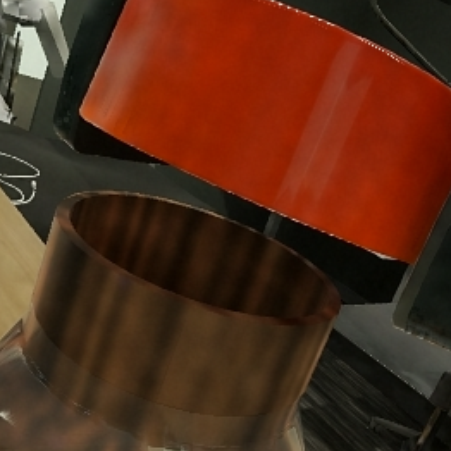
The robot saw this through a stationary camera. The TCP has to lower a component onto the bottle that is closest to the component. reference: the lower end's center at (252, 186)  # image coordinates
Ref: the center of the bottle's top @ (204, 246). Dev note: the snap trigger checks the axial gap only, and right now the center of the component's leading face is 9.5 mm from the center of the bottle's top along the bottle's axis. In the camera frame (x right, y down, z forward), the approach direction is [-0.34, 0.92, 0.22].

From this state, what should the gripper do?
Tilt the component's back end 3° left and 7° closer to the camera, pivoting on its lower end. Shift the component 3.1 mm left. Then slide it straight on.
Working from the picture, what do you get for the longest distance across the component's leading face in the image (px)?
381
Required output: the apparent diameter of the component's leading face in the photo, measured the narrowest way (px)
23
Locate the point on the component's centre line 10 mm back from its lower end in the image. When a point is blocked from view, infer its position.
(286, 111)
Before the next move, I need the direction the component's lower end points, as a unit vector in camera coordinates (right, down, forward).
[-0.40, 0.91, 0.10]
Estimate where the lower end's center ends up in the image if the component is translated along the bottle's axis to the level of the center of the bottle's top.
(226, 255)
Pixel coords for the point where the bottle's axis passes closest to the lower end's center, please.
(229, 177)
